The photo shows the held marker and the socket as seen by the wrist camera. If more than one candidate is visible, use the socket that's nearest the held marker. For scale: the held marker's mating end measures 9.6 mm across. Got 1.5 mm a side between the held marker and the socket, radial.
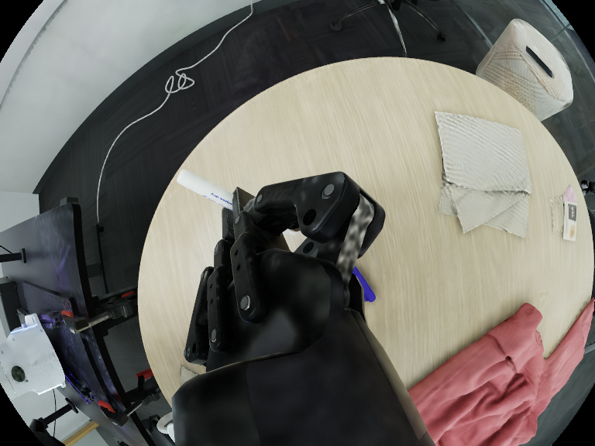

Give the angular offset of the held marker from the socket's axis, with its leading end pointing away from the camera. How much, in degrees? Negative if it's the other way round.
10

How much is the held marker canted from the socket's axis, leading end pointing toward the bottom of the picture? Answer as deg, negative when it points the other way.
-14

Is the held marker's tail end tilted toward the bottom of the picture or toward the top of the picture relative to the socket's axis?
Down

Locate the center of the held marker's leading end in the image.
[295, 234]

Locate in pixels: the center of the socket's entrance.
[308, 247]

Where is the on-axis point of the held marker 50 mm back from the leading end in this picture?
[244, 208]

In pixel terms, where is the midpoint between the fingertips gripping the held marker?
[241, 204]

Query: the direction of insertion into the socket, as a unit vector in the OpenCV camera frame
[0.64, 0.64, 0.42]

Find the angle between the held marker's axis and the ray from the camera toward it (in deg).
54°

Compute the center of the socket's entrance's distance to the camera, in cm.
20.5 cm

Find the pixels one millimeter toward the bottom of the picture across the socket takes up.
1.1

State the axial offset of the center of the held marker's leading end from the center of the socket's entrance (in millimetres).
20.2 mm

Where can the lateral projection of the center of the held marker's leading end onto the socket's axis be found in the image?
[293, 233]
